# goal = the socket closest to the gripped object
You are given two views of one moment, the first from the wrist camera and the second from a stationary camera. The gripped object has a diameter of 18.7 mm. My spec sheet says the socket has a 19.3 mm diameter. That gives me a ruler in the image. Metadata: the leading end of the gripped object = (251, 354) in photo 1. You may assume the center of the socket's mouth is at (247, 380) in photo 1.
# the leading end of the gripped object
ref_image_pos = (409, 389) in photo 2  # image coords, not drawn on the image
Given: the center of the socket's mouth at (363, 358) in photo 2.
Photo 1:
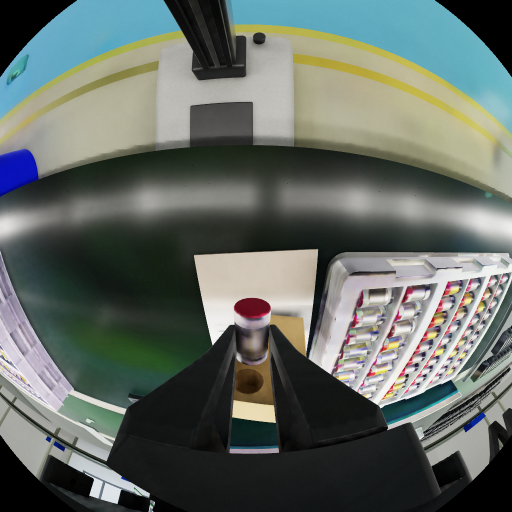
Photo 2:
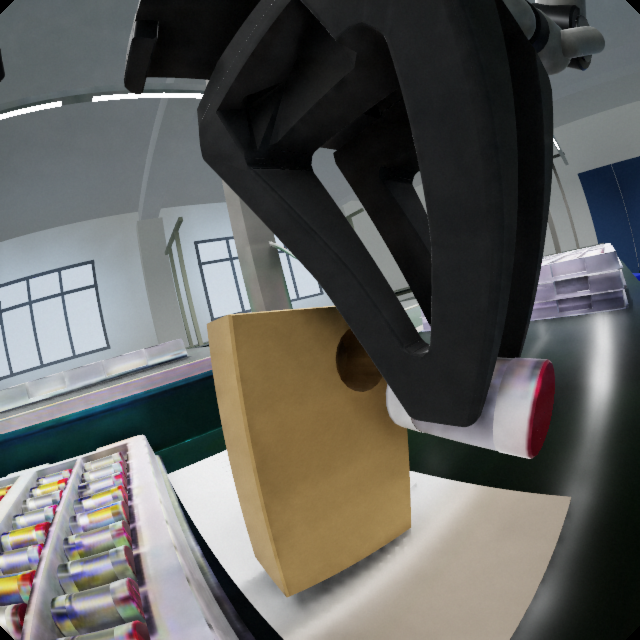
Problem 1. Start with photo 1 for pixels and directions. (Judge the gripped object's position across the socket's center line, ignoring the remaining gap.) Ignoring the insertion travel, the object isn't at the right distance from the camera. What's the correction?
Bring it closer to the camera.
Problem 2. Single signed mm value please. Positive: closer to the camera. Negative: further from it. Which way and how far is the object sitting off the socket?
-7.6
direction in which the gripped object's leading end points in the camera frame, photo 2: [-0.57, 0.01, 0.82]
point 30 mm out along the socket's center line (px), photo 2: (451, 357)
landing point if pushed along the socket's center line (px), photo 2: (364, 384)
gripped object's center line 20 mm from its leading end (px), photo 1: (251, 328)
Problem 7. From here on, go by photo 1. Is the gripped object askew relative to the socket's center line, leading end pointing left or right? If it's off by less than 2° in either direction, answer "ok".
ok
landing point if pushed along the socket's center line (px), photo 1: (250, 371)
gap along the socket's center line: 17.2 mm
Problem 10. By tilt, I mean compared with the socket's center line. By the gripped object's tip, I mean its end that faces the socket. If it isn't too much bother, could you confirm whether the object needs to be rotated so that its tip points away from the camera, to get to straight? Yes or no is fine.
Yes
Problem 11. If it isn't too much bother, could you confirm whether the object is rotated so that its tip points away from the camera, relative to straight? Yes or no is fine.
No
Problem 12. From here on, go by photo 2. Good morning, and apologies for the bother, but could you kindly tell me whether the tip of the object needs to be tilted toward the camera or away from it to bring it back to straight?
Away
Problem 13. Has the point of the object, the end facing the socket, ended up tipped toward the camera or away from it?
Toward the camera
